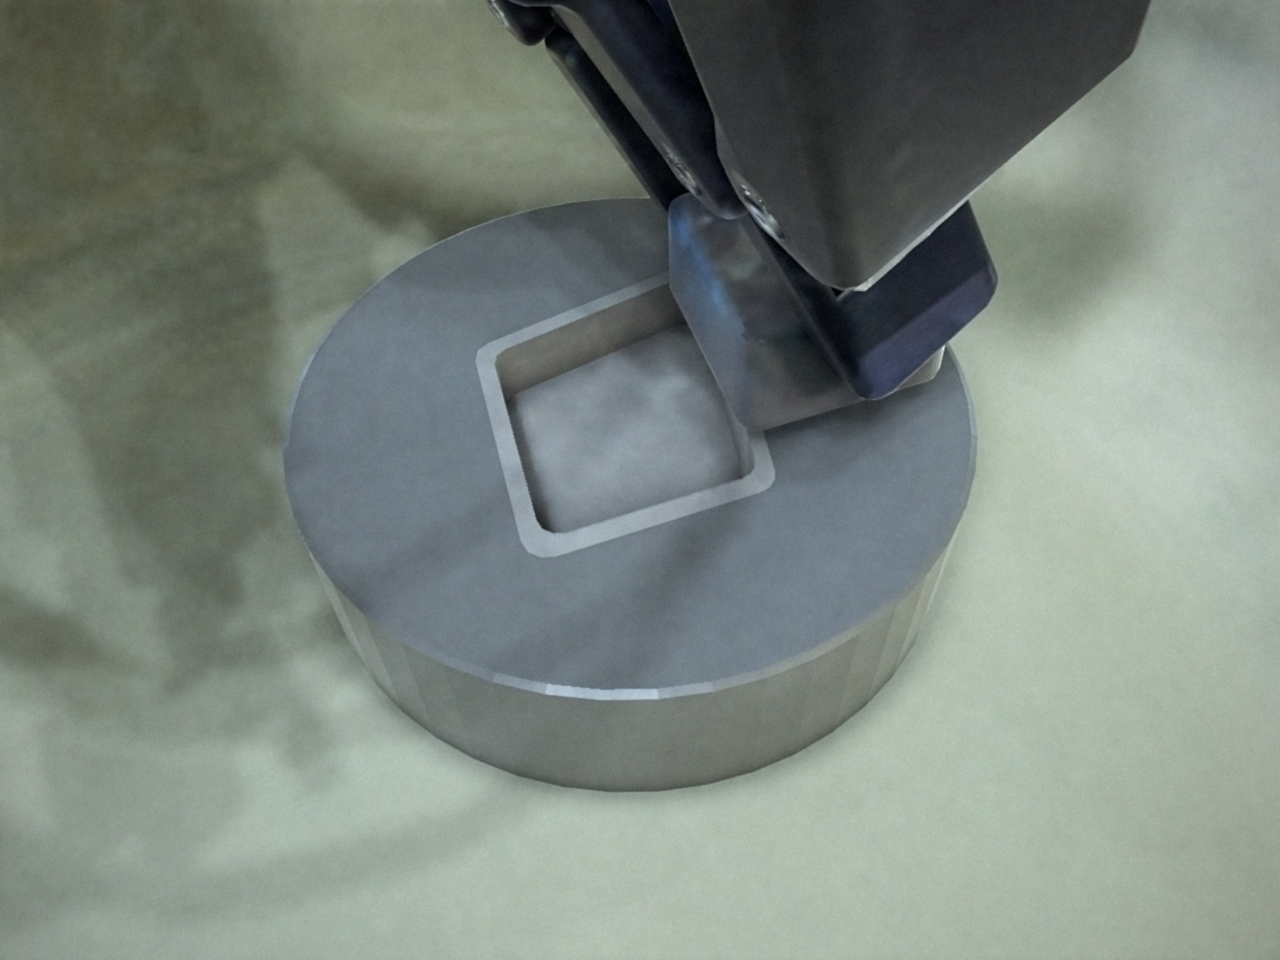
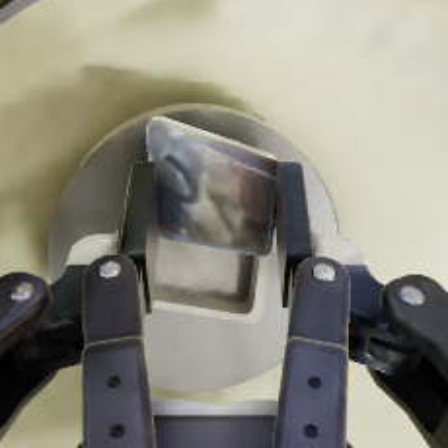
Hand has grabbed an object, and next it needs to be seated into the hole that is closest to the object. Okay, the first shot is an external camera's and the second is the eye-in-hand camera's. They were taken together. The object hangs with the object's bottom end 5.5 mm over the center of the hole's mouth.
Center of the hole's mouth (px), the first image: (629, 391)
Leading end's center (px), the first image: (803, 316)
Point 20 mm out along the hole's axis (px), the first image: (625, 280)
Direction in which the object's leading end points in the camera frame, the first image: [0.04, 0.69, 0.72]
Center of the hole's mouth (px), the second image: (197, 256)
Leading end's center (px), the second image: (209, 180)
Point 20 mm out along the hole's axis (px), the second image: (202, 278)
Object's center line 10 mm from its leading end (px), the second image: (209, 186)
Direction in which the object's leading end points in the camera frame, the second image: [-0.03, -0.13, 0.99]
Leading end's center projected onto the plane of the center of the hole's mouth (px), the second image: (207, 176)
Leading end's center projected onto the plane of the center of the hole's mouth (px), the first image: (799, 345)

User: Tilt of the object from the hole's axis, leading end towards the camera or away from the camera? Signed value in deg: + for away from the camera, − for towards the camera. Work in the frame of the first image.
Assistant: -3

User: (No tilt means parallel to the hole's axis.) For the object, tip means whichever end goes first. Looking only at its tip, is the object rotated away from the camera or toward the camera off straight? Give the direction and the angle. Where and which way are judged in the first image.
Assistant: Toward the camera, 3°

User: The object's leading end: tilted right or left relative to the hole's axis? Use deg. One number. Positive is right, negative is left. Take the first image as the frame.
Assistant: +1

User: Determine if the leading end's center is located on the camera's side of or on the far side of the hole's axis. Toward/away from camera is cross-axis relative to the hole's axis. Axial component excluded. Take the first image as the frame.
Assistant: Far side

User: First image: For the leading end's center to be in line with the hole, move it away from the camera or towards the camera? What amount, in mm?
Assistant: Towards, 11.5 mm

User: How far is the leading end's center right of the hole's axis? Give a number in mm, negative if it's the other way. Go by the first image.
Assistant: +24.5

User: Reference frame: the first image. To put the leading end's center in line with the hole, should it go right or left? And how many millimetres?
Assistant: Left, 24.5 mm
